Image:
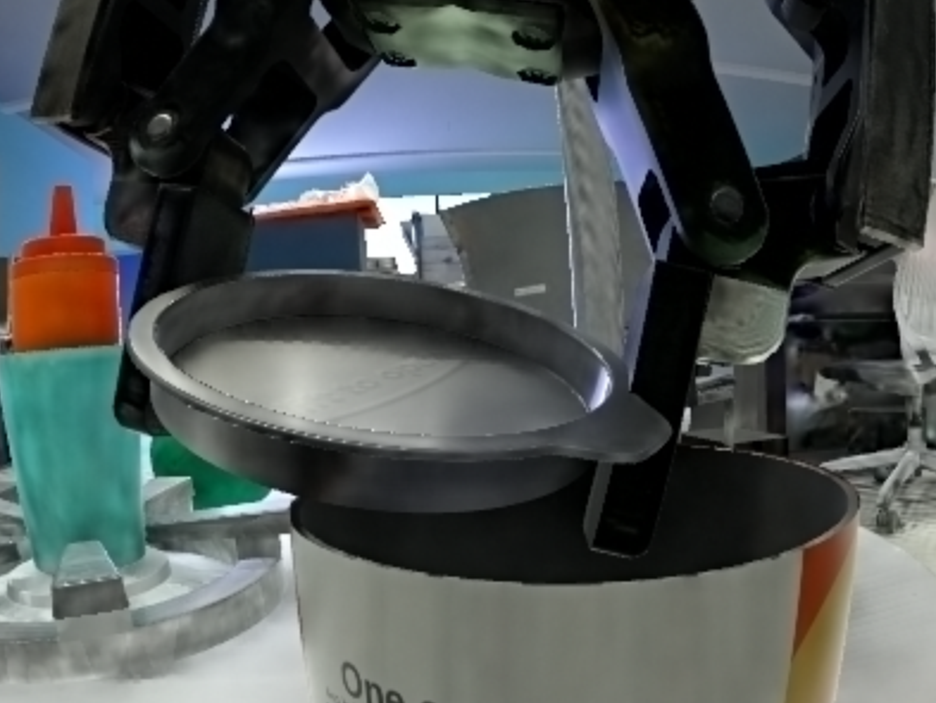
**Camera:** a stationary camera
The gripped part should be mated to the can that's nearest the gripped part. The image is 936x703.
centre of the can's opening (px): [573, 489]
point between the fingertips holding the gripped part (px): [365, 521]
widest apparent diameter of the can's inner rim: 548 px
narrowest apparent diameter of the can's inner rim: 135 px
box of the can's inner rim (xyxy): [301, 446, 848, 583]
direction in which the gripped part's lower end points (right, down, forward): [-0.13, 0.90, 0.41]
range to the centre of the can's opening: 7.9 cm
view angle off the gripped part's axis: 68°
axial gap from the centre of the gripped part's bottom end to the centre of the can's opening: 11.8 mm
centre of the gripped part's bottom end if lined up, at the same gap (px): [570, 386]
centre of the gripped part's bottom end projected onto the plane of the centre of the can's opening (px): [384, 474]

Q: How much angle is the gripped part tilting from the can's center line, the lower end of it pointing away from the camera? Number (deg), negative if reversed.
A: 18

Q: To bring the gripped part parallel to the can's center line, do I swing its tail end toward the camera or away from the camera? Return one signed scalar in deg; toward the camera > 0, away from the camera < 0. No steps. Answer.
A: -18

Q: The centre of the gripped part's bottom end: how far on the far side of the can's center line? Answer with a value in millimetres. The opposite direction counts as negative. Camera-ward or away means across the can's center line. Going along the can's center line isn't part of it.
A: 15.0

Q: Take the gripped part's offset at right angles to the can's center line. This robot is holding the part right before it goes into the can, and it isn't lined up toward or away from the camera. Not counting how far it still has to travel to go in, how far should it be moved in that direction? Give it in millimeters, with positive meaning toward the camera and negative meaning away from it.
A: +15.0 mm

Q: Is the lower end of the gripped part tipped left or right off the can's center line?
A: left

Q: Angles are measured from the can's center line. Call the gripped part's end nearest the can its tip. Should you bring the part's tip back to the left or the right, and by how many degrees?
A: The right, 12°
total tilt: 22°
